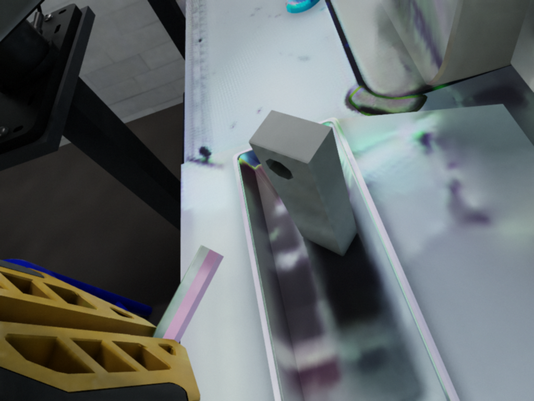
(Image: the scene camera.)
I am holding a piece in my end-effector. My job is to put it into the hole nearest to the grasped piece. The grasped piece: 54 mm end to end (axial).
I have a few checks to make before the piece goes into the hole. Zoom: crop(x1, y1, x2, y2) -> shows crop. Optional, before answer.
crop(130, 90, 380, 340)
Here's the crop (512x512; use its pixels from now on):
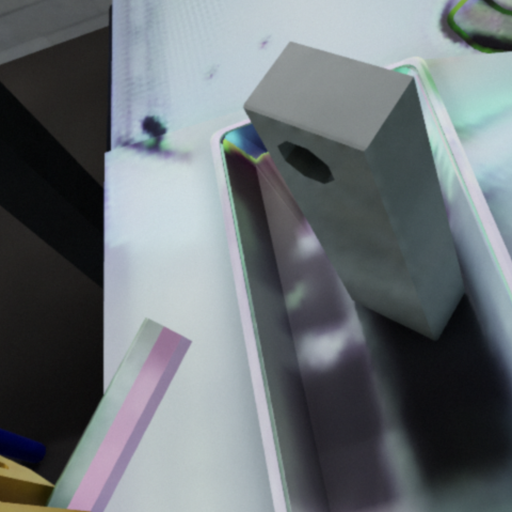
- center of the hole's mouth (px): (305, 163)
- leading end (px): (168, 329)
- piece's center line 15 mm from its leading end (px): (119, 422)
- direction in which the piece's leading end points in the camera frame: [0.44, -0.87, 0.22]
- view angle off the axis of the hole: 69 deg
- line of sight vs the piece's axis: 89 deg
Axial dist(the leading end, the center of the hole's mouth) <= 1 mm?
no
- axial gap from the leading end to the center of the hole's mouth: 35 mm
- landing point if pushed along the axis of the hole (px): (292, 151)
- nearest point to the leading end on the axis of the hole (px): (184, 340)
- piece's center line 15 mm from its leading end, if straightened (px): (108, 416)
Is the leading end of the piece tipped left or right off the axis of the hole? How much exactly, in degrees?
7 deg left
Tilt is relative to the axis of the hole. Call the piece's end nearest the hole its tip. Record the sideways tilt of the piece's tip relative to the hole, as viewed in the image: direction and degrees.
Left, 7°
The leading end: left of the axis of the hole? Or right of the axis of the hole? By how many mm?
3 mm left
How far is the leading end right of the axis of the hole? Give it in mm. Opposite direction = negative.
-3
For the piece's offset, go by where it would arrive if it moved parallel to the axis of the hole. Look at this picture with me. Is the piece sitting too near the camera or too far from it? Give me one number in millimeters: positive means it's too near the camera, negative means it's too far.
+1 mm
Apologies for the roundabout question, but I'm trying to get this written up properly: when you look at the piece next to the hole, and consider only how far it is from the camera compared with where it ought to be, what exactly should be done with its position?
Move it farther from the camera
